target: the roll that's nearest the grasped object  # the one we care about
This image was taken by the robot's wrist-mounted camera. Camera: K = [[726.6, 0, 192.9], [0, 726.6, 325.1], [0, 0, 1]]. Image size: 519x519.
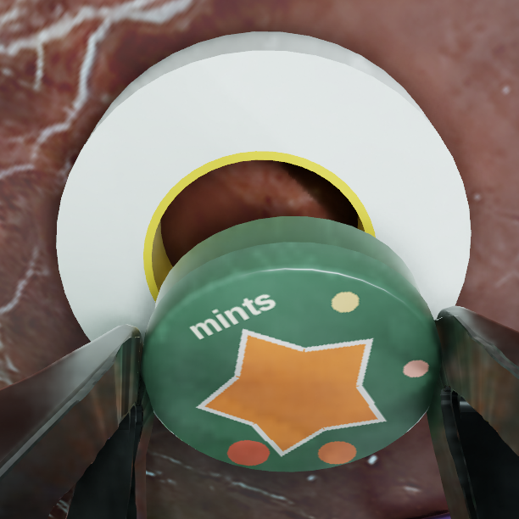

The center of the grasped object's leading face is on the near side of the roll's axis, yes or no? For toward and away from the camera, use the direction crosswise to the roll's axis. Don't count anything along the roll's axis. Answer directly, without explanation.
No
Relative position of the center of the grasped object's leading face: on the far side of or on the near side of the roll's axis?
Far side
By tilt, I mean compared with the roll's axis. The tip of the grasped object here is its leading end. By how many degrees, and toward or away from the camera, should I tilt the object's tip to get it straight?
11 degrees, away from the camera.
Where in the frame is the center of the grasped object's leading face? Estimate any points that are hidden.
(285, 322)
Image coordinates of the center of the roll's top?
(258, 264)
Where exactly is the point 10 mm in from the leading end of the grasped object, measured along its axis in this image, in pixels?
(287, 363)
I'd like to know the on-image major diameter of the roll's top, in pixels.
415
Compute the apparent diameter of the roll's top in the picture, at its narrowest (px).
371
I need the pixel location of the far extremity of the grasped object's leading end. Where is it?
(288, 408)
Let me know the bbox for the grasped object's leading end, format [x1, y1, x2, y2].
[154, 212, 421, 408]
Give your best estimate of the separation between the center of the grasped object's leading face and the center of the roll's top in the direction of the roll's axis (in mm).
6
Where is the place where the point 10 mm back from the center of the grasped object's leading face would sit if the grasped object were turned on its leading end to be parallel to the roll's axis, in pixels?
(287, 354)
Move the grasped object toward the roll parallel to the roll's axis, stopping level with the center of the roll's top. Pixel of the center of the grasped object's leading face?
(284, 305)
